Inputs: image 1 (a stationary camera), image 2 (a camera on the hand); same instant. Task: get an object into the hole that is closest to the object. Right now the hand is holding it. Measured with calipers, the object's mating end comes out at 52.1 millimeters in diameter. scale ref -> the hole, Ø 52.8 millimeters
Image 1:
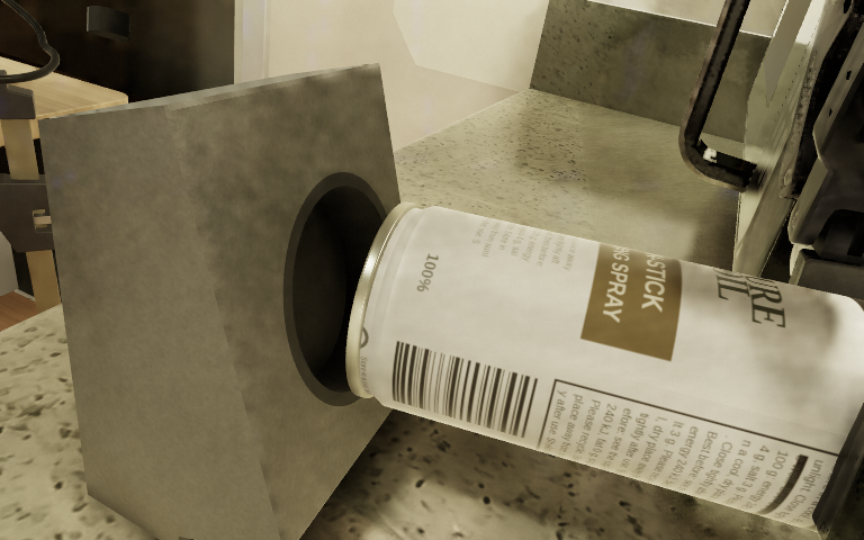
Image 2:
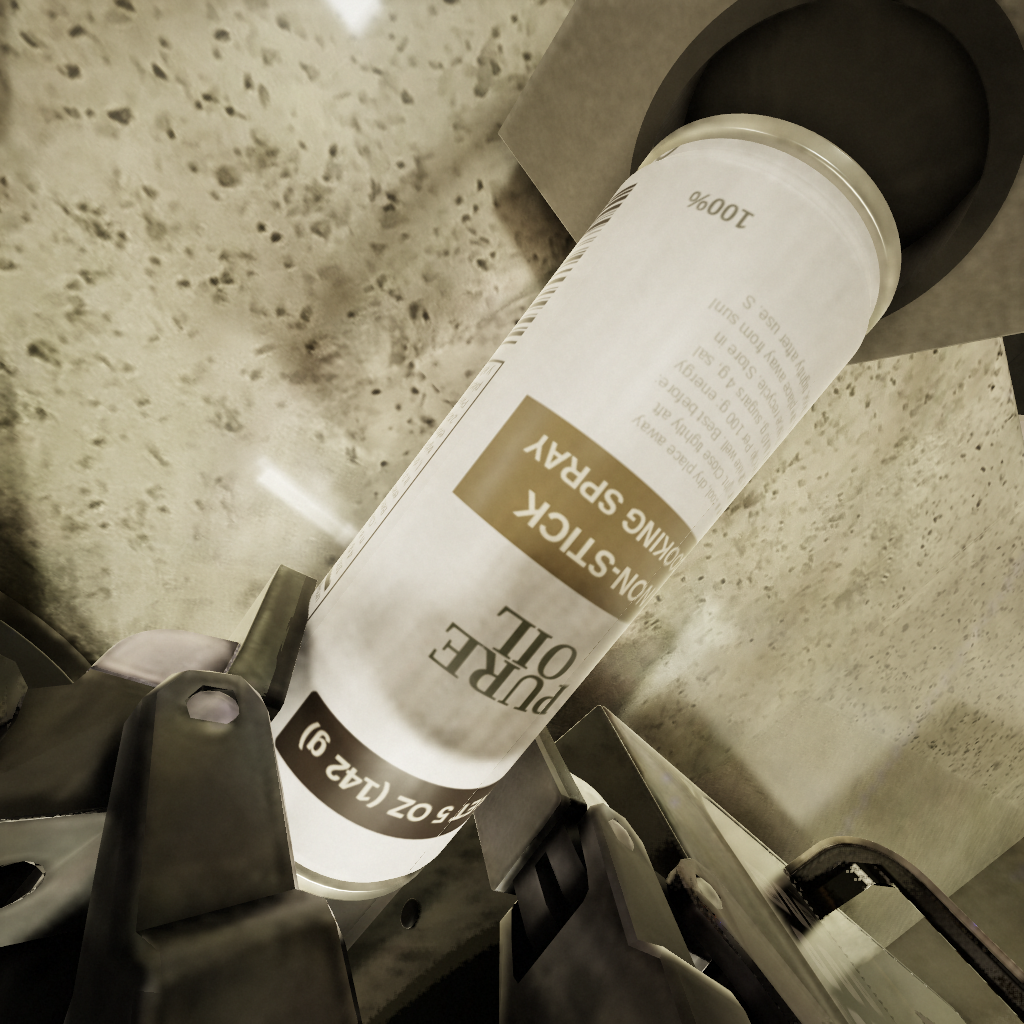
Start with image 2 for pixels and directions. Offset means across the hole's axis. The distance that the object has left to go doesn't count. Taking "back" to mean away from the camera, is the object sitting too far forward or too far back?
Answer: too far back
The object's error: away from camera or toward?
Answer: Away from the camera.
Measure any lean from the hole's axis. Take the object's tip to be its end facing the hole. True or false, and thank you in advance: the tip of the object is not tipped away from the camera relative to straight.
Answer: True
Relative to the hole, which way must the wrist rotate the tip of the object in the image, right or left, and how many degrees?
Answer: Left, 5.2 degrees
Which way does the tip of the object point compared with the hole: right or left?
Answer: Right
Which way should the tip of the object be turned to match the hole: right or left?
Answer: Left
